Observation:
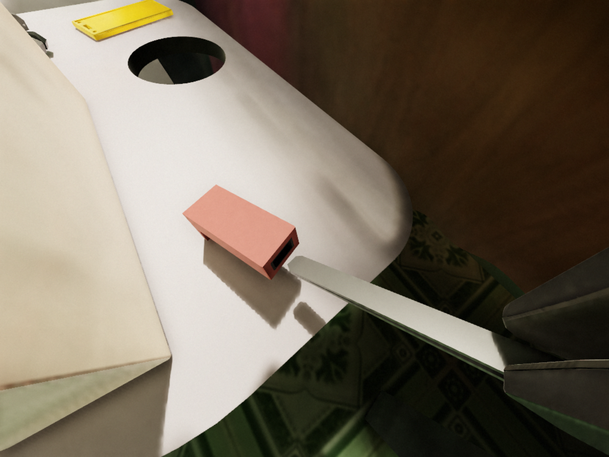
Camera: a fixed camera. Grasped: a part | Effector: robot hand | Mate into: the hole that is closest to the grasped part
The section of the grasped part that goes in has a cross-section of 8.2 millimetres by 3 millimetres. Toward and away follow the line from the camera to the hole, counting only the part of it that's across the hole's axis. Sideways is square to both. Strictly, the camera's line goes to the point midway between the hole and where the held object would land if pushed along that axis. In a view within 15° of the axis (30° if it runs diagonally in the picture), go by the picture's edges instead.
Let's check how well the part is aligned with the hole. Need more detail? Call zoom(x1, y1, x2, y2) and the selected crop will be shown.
zoom(260, 190, 380, 310)
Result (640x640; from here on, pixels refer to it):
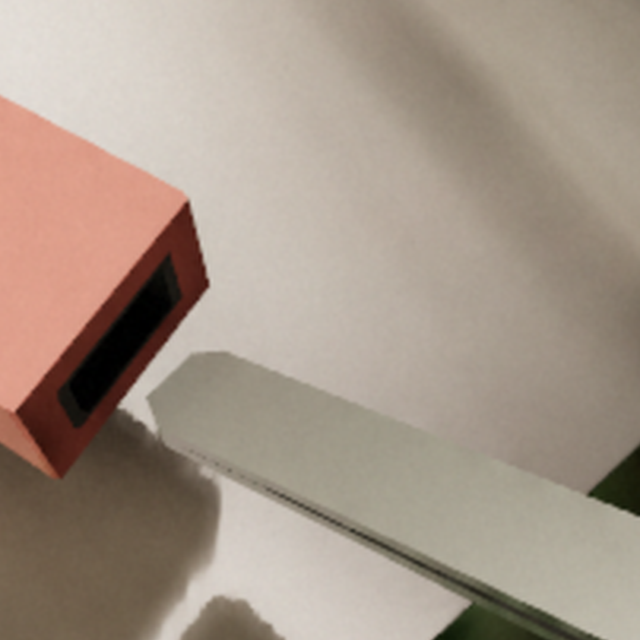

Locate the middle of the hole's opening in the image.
[123, 342]

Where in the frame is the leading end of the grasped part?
[169, 384]

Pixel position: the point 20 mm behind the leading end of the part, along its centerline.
[395, 489]

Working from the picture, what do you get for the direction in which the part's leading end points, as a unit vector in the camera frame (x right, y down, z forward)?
[-0.77, -0.24, 0.59]

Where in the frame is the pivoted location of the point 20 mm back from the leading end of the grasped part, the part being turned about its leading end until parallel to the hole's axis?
[401, 528]

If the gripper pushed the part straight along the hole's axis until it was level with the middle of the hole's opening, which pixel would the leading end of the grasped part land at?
[135, 363]

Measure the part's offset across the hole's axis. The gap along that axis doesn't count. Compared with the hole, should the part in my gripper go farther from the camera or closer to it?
It should go closer to the camera.

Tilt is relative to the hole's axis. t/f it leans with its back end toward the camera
true

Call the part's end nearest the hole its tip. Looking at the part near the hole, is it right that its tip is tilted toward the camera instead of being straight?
No

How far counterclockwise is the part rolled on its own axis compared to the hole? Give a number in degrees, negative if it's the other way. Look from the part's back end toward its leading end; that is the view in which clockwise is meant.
-9.3

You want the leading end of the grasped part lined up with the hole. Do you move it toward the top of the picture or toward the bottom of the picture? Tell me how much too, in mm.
0.9 mm up

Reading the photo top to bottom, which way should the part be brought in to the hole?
Toward the top

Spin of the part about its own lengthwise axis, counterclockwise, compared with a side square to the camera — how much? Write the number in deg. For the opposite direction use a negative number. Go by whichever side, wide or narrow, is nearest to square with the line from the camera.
-28.2

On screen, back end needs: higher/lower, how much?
Lower, 5.5°

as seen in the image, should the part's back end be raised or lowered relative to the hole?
it should be lowered.
